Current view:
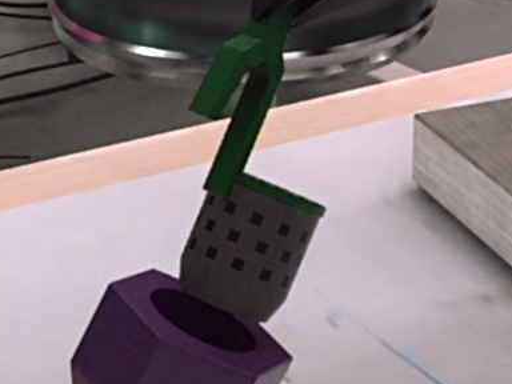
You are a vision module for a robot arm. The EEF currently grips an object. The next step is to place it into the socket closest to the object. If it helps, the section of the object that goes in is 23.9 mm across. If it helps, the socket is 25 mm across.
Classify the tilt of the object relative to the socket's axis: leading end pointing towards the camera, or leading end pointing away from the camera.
Towards

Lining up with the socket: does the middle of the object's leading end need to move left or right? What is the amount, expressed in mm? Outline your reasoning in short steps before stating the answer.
Leading end at (222, 305), socket at (203, 319)
Gap along the axis ≈ 4.8 mm
Pushed straight in, it lands at (212, 324)
Its miss has a component of 9.7 px right
Scale that way ≈ 4.73 px/mm
Offset = 9.7 / 4.73 = 2.1 mm
Answer: 2.1 mm left

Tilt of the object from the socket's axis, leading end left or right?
Right
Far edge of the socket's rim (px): (212, 303)
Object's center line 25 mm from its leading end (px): (267, 195)
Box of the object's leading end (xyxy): [176, 285, 268, 324]
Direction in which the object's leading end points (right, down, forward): [-0.38, 0.92, 0.06]
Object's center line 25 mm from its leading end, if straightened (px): (275, 203)
